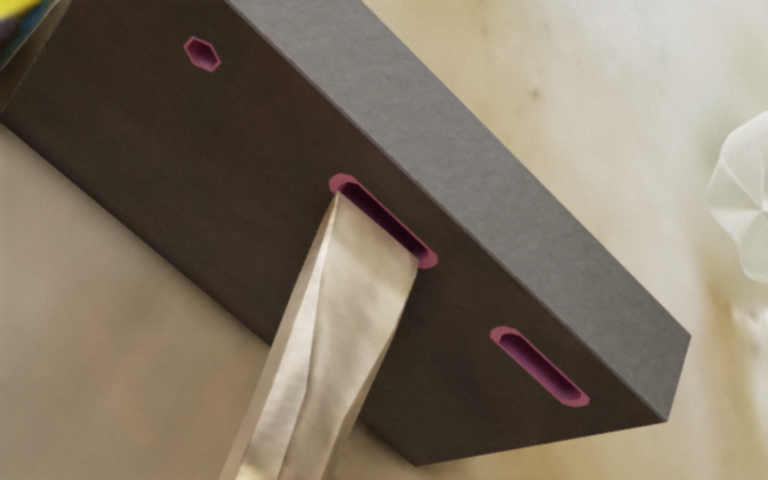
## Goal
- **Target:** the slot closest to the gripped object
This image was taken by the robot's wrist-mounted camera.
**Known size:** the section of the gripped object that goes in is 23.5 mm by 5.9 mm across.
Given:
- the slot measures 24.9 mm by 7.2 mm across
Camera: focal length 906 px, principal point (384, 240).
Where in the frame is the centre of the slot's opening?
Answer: (383, 222)
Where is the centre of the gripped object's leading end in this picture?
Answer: (378, 226)
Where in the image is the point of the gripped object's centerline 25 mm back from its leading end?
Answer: (345, 308)
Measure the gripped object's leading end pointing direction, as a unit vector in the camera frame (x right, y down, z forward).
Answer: [0.25, -0.64, 0.73]
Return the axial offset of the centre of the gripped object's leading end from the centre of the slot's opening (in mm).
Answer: 3.8 mm
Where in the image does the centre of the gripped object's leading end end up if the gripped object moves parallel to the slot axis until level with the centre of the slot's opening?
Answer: (385, 214)
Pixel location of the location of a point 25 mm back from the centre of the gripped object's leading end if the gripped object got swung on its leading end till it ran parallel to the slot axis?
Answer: (325, 315)
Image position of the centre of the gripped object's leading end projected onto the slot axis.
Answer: (376, 234)
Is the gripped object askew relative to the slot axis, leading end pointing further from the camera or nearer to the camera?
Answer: further
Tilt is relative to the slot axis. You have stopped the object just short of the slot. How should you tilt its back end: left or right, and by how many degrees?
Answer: Left, 6°
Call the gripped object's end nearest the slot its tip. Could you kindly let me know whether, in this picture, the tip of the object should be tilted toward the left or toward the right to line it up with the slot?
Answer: The tip should be tilted toward the right.
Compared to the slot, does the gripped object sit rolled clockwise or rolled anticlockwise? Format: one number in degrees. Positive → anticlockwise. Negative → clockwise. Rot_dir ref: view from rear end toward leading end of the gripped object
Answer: 1
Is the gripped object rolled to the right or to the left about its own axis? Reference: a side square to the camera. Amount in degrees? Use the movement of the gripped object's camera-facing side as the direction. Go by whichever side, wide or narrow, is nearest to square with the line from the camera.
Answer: right, 25 degrees
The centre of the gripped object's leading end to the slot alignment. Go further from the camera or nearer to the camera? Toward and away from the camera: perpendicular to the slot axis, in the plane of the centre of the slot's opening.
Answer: further
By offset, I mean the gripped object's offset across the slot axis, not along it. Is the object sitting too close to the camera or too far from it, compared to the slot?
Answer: Too close
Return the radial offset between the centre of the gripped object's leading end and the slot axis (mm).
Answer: 3.0 mm
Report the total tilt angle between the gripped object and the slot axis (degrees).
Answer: 13 degrees
